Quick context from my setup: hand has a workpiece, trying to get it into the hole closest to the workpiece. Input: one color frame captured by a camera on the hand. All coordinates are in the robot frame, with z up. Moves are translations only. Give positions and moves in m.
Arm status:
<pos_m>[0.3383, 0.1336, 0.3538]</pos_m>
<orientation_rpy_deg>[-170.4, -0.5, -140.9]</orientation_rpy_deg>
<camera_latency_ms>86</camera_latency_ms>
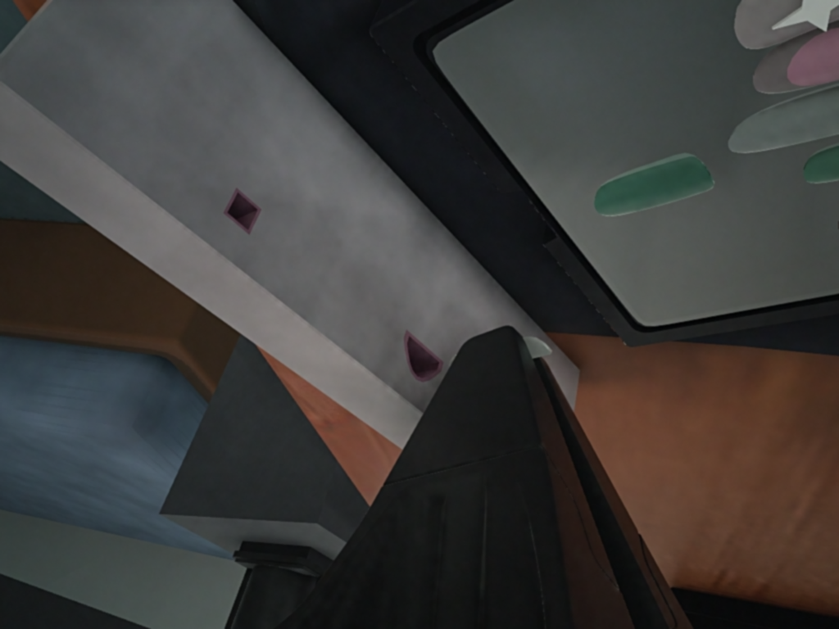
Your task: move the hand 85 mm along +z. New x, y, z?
[0.3383, 0.1336, 0.4388]
